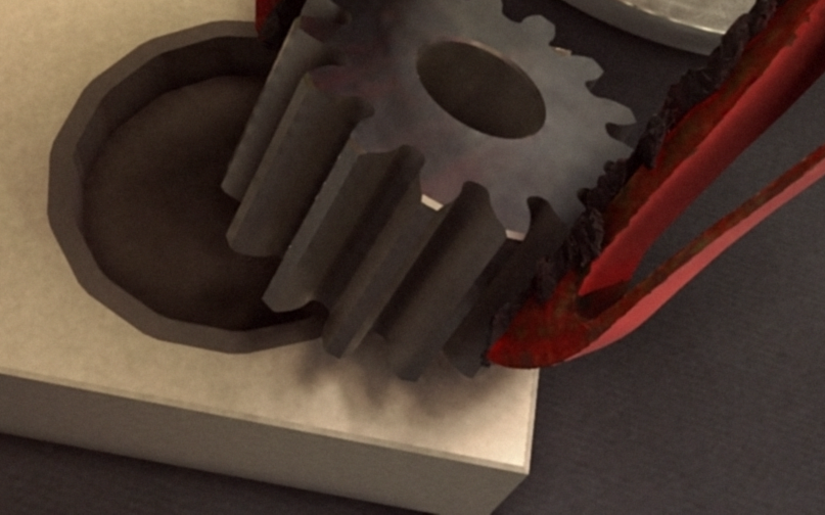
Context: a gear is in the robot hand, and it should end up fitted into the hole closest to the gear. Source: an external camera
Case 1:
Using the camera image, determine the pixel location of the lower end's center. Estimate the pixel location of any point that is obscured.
(389, 231)

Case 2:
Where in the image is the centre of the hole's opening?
(247, 170)

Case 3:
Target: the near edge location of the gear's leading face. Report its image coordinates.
(399, 381)

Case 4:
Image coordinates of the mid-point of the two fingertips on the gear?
(396, 189)

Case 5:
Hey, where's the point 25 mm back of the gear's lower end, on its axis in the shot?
(480, 87)

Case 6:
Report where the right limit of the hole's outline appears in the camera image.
(412, 188)

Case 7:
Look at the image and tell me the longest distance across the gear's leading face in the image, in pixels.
348 px

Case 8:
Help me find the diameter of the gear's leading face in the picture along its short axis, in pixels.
241 px

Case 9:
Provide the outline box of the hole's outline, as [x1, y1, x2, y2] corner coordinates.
[71, 37, 411, 331]

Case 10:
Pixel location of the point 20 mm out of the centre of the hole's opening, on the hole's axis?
(247, 87)

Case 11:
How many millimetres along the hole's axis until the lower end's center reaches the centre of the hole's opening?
8.1 mm

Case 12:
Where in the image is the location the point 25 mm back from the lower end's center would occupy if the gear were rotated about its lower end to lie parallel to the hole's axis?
(418, 125)

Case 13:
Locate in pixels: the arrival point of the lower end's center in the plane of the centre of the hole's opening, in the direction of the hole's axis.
(382, 258)

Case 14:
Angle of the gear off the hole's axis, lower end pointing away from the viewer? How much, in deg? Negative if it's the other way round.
-17

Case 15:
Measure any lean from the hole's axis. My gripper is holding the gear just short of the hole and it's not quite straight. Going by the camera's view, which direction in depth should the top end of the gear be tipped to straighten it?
Toward the camera

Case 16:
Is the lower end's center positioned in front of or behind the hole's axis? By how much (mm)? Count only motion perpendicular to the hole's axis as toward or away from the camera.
In front, 10.7 mm

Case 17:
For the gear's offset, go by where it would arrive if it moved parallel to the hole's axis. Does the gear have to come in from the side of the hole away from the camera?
No

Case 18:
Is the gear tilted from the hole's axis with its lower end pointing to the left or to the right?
Left

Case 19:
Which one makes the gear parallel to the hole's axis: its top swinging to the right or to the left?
Left

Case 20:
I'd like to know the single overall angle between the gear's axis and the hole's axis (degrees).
23°
